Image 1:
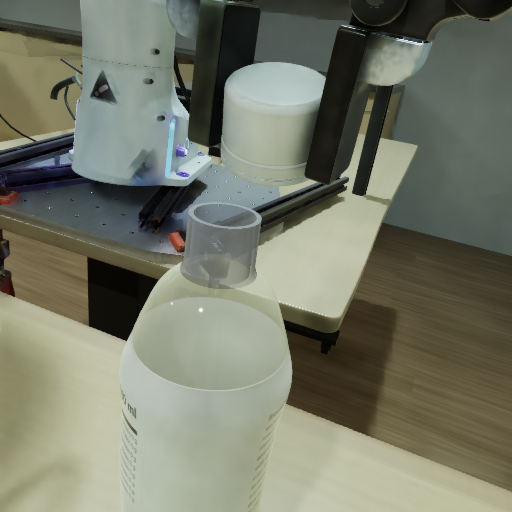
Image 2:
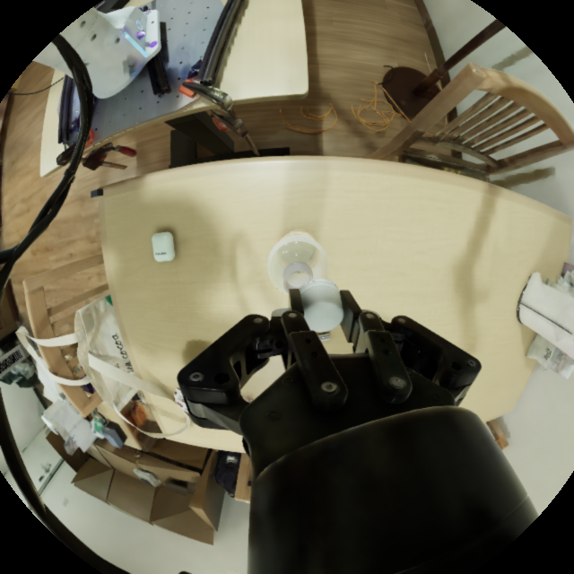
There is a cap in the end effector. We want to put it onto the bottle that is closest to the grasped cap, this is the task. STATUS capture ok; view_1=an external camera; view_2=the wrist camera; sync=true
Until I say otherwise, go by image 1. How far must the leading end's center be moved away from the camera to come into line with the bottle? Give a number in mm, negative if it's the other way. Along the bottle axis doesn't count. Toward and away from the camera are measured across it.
6.4
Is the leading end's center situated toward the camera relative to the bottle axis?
yes
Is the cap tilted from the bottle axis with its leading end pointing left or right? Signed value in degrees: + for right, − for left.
5
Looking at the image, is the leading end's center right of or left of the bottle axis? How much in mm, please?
right, 12.6 mm
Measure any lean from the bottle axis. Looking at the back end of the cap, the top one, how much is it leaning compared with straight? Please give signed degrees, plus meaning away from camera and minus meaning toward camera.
-20°
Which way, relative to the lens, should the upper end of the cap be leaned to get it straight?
Away from the lens
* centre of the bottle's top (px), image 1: (225, 214)
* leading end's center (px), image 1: (273, 156)
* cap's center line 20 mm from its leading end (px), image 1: (277, 94)
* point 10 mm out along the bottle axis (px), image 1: (228, 185)
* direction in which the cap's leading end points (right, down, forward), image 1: [-0.04, 0.70, 0.71]
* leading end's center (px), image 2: (317, 294)
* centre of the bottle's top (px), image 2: (298, 283)
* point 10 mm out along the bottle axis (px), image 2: (298, 287)
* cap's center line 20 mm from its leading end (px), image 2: (321, 314)
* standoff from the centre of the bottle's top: 22.9 mm
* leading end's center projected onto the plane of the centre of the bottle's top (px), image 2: (315, 285)
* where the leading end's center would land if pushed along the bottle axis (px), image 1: (262, 226)
